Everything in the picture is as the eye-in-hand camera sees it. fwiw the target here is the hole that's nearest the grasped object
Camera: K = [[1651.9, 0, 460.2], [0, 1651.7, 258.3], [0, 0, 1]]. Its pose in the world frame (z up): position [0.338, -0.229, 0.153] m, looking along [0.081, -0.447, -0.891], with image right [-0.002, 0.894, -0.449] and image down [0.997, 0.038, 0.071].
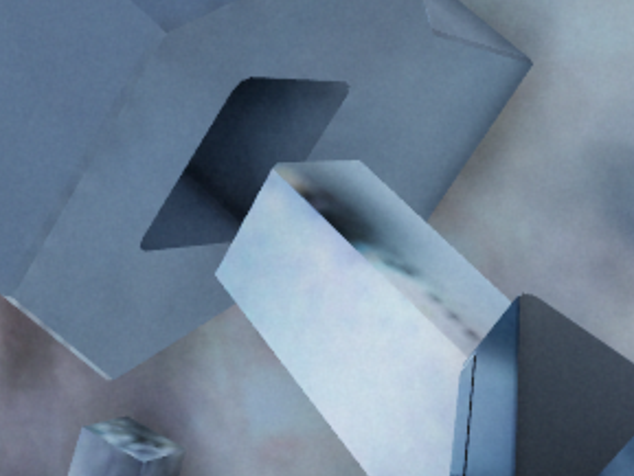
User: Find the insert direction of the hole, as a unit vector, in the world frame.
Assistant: [-0.60, -0.80, 0.00]
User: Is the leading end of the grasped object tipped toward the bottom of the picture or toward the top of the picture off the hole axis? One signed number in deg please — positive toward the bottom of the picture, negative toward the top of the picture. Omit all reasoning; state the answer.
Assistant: -5
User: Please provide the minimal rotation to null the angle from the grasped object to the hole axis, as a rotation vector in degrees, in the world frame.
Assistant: [-4, 3, 3]
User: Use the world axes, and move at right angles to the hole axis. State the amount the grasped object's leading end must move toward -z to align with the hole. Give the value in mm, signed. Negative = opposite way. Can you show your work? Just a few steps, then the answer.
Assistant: Move toward the bottom of the picture ≈ -0.8 mm, along [0.73, -0.55, 0.40]
Move further from the camera ≈ 3.2 mm, along [0.32, -0.24, -0.92]
z: -0.8 × 0.4 + 3.2 × -0.92 = -3.3 mm
Final answer: 3.3
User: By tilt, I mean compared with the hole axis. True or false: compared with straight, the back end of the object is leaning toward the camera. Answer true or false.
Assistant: true
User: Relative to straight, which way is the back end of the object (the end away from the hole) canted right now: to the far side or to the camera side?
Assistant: Camera side
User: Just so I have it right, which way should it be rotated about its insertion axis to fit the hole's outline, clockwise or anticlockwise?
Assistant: Clockwise
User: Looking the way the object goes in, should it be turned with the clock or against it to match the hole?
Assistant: With it
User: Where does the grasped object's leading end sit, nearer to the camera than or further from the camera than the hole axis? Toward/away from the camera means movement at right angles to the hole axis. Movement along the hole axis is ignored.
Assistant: nearer
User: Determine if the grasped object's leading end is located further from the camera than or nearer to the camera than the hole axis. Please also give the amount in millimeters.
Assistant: nearer, 3.2 mm
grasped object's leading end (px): (286, 212)
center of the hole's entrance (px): (248, 164)
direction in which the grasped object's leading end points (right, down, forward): [-0.64, -0.67, 0.37]
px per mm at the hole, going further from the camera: 5.4
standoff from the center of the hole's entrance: 6.7 mm
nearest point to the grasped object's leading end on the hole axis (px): (304, 215)
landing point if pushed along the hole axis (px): (228, 160)
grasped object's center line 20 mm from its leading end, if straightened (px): (468, 378)
